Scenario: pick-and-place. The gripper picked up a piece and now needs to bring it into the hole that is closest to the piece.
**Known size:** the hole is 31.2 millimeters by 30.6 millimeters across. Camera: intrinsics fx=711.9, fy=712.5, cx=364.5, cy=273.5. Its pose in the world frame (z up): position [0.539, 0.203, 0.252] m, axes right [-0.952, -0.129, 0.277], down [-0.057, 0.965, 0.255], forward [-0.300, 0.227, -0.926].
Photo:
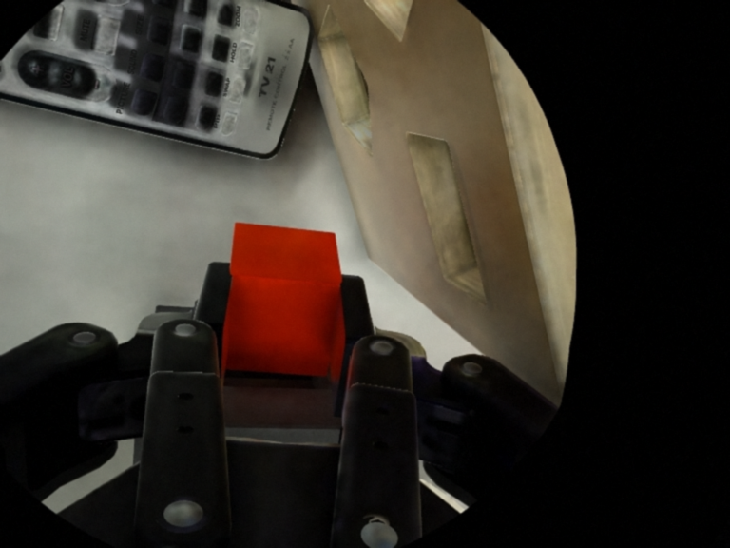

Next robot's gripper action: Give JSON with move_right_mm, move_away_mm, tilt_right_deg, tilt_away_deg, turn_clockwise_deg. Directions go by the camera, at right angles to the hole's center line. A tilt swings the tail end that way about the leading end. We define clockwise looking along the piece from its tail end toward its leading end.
{"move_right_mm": 0.2, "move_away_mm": 2.7, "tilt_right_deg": -2, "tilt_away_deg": 17, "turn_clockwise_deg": -4}

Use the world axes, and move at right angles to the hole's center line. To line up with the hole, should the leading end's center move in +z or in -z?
-z

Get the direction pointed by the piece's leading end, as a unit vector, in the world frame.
[-0.03, 0.96, -0.29]

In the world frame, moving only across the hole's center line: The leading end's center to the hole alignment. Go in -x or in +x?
-x

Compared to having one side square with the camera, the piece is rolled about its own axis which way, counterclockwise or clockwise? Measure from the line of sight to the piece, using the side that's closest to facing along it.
counterclockwise

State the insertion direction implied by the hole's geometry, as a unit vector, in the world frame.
[0.00, 1.00, 0.00]

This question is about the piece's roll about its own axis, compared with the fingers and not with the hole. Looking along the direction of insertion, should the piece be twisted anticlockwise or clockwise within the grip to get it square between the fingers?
clockwise
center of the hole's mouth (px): (272, 366)
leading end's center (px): (274, 341)
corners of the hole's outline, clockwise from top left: (218, 346), (315, 350), (332, 389), (221, 386)
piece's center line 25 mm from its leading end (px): (285, 267)
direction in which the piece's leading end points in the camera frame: [-0.18, 0.85, 0.49]
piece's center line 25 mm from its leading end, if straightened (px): (283, 257)
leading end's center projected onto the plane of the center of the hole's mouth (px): (271, 370)
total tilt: 17°
